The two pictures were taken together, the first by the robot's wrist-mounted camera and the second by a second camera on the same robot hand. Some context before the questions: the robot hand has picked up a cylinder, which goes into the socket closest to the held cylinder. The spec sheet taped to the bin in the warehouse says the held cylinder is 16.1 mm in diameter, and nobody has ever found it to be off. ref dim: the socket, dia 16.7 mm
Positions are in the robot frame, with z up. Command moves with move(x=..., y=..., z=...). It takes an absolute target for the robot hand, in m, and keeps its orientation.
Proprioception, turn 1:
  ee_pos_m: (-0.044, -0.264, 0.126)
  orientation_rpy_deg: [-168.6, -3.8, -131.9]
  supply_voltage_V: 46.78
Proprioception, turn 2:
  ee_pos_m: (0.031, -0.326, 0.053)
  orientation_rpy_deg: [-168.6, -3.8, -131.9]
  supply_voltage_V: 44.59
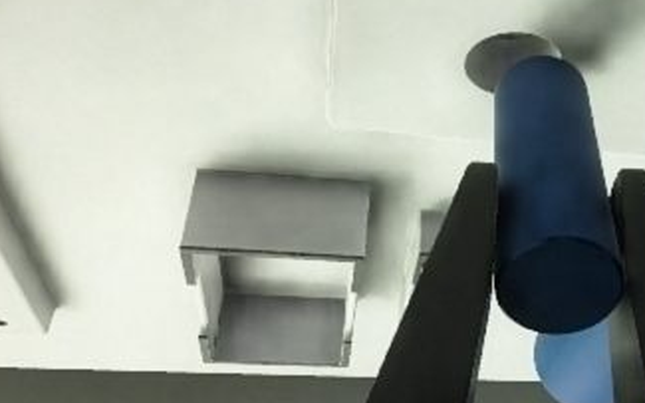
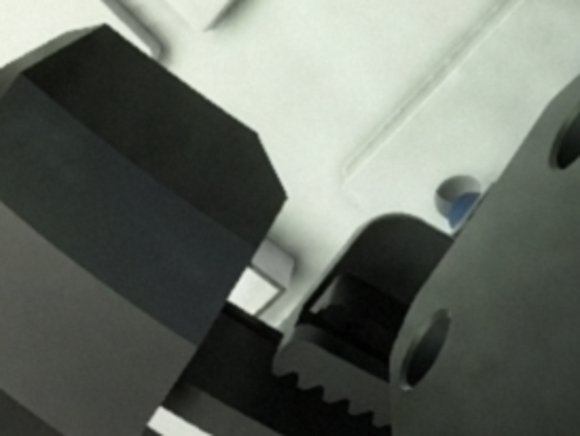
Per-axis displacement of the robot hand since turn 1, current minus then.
(0.075, -0.062, -0.073)
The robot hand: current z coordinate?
0.053
